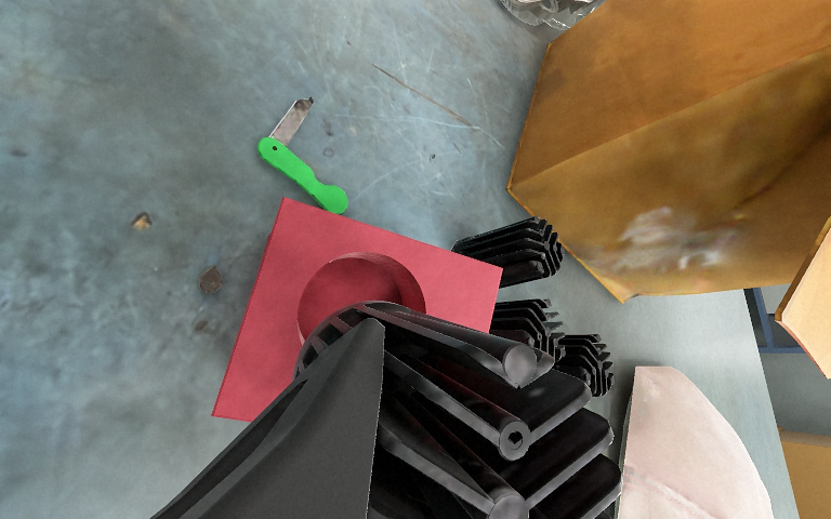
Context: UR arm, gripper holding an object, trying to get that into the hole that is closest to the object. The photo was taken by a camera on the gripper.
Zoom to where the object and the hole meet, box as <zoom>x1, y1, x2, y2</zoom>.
<zoom>200, 59, 660, 519</zoom>
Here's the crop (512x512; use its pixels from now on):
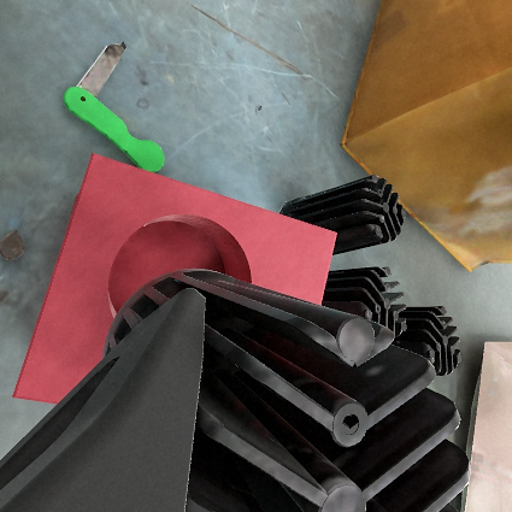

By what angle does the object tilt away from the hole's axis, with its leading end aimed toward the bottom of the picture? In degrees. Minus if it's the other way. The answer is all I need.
0

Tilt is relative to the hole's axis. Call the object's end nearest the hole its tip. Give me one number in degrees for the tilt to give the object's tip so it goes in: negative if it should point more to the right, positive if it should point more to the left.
-2°

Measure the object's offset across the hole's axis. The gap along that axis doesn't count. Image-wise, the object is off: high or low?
Low

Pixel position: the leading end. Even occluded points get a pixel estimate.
(192, 353)

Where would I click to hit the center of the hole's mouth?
(183, 285)

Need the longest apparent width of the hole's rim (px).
148 px

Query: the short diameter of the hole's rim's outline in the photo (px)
141 px

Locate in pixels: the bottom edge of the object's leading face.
(191, 442)

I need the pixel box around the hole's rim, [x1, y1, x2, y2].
[108, 214, 251, 359]

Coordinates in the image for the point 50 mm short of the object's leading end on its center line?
(258, 423)

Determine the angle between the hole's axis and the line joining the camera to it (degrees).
12 deg

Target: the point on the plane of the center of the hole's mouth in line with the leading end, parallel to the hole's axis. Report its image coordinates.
(174, 333)

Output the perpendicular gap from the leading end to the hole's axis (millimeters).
17.1 mm
